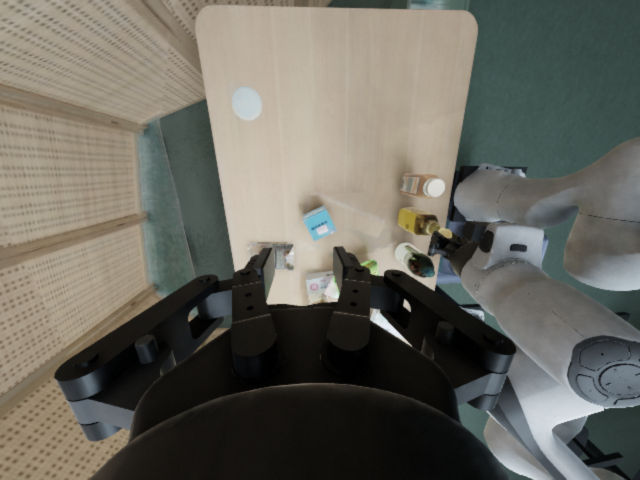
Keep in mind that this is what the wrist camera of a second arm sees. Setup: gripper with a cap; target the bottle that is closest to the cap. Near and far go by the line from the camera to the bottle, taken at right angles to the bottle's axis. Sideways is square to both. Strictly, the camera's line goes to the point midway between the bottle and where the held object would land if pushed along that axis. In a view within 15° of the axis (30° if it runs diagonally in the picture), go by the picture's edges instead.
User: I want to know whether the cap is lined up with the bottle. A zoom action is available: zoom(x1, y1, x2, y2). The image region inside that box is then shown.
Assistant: zoom(390, 180, 490, 280)
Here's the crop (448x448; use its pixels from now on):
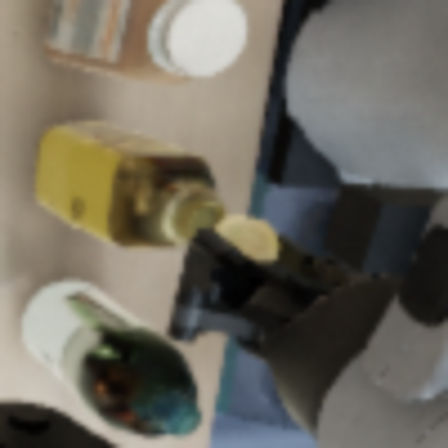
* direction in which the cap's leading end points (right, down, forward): [0.06, -0.10, 0.99]
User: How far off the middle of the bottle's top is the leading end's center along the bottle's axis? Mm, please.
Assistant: Can't tell exactly from this far: probably 0 to 34 mm. A closer look would settle it.
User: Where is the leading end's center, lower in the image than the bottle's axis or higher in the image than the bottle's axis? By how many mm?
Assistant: Unclear from this view: probably between 1.0 mm higher and 10.0 mm lower. I'd look again from closer, or from another side.
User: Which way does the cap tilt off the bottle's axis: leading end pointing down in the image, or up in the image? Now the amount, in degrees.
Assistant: Can't tell exactly from this view: probably between 3 deg down and 33 deg down. I'd look again from closer, or from another side.
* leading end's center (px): (236, 243)
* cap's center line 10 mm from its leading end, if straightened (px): (248, 249)
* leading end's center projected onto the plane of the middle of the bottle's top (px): (206, 229)
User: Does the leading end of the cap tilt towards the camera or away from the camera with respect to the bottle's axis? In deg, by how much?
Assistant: Unclear from this view: somewhere between 12 deg towards and 19 deg away. I'd look again from closer, or from another side.
